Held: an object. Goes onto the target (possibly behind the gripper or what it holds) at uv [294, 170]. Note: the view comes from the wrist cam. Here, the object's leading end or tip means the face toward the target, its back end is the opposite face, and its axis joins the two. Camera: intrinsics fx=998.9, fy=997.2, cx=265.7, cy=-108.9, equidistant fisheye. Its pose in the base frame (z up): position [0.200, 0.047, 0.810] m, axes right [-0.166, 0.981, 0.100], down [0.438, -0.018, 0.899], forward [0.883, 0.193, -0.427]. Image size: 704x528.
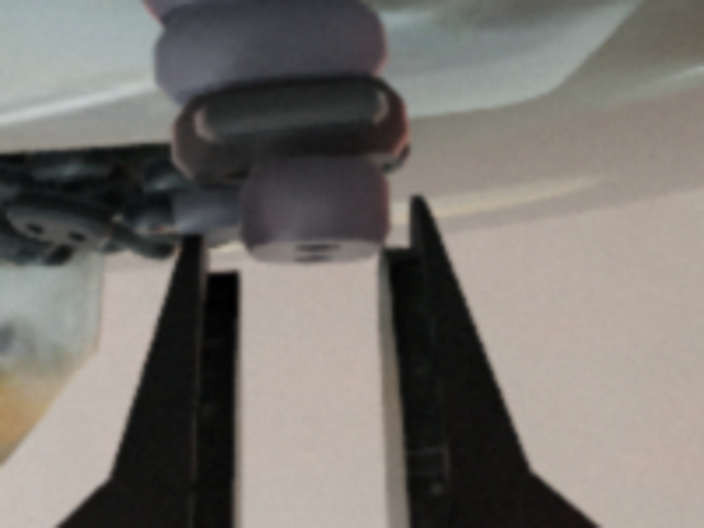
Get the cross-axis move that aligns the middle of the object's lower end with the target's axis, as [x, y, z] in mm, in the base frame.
[0.4, -1.6, 0.0]
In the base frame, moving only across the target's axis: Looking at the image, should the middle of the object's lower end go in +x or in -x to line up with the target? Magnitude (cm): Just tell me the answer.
0.0 cm
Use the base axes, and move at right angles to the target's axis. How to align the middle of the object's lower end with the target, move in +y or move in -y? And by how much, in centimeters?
0.2 cm -y
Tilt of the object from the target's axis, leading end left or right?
Right
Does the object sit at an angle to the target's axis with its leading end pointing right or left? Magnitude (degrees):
5° right
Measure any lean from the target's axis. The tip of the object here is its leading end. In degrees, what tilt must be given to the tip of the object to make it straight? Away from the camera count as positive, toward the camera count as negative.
-2°
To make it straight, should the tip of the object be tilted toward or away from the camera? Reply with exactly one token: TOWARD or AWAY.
TOWARD
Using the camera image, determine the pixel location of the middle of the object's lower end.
x=313, y=177
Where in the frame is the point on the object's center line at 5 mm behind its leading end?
x=314, y=230
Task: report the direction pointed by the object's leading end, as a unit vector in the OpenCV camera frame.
[-0.01, -0.89, 0.46]
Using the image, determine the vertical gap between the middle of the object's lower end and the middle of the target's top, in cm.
0.1
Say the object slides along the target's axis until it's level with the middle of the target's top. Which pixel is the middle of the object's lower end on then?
x=312, y=168
